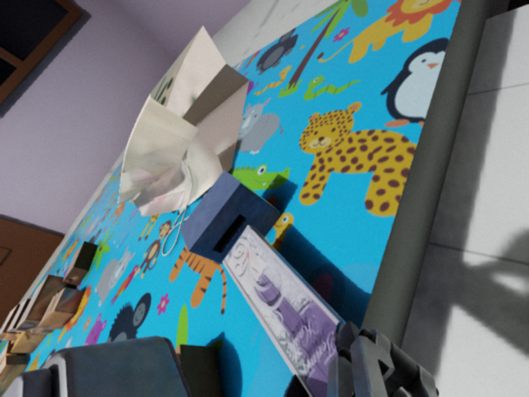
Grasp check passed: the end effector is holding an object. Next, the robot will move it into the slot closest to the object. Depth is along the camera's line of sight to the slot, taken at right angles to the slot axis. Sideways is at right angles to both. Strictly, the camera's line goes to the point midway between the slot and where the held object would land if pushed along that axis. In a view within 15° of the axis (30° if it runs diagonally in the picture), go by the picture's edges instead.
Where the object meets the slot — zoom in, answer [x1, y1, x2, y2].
[180, 170, 390, 380]
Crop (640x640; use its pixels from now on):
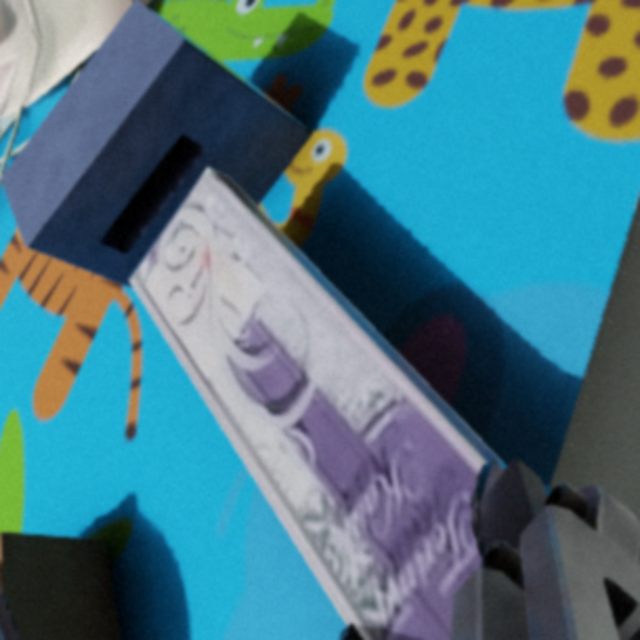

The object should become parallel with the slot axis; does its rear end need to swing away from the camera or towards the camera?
towards

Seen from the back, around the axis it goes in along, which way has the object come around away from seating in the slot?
Counterclockwise

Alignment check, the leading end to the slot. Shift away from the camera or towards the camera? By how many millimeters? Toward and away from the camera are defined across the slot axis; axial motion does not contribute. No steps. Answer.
away, 0.2 mm

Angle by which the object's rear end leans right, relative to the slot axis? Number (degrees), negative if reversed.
2.3

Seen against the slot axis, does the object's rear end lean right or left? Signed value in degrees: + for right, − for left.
2.3
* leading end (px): (178, 226)
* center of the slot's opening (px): (154, 195)
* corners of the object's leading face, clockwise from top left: (207, 165), (228, 175), (150, 285), (126, 279)
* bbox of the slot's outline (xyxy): [98, 133, 208, 254]
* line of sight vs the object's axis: 48.2°
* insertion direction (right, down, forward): [-0.48, -0.39, 0.79]
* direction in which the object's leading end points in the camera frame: [-0.55, -0.44, 0.71]
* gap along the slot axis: 22.6 mm
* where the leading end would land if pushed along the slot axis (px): (155, 194)
